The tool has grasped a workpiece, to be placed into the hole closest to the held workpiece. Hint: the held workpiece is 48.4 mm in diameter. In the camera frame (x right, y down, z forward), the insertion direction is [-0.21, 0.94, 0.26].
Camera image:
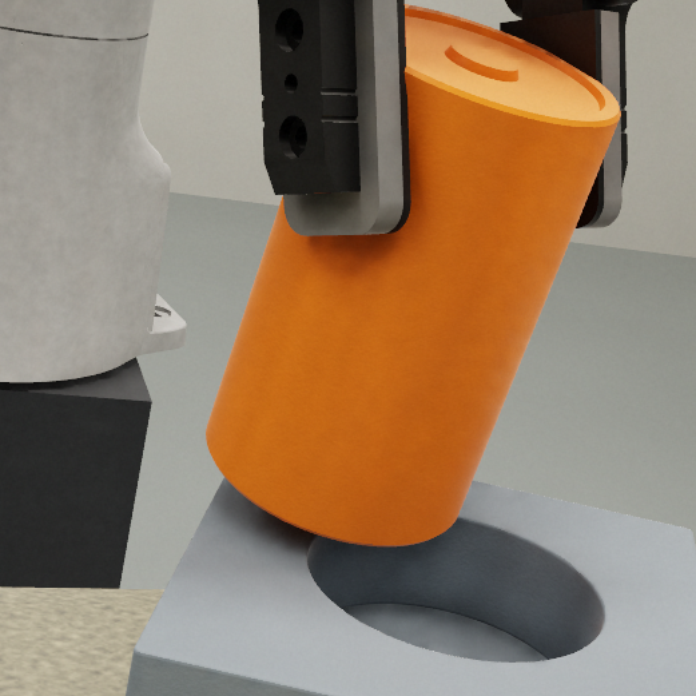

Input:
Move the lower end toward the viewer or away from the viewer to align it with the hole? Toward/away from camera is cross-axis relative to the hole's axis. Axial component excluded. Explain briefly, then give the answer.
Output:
Lower end at [334, 467], hole at [456, 579]
Gap along the axis ≈ 8.6 mm
Pushed straight in, it lands at [325, 510]
Its miss has a component of 39.3 px away from the viewer
Scale that way ≈ 2.43 px/mm
Offset = 39.3 / 2.43 = 16.2 mm
Final answer: toward
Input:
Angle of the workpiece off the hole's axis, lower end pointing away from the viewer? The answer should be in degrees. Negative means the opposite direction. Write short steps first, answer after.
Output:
If it were straight, the workpiece would be seen about 67° from end-on
It's seen about 61° from end-on
Its rear end leans 67 - 61 = 6° toward the viewer, so its lower end points away from the viewer
Final answer: 6
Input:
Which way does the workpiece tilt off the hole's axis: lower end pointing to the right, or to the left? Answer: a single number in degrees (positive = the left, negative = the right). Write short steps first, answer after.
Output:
Lower end at [334, 467]
50 mm back along its center line: [423, 224]
If it were straight, that would be at [388, 205]
The difference has a component of 39.0 px to the right
At about 5.81 px/mm, that's 39.0 / 5.81 = 6.7 mm
Its rear end leans asin(6.7 / 50) = 8° that way, so its lower end points to the left
Final answer: 8
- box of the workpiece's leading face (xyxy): [204, 395, 459, 549]
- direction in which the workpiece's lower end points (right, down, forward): [-0.33, 0.87, 0.36]
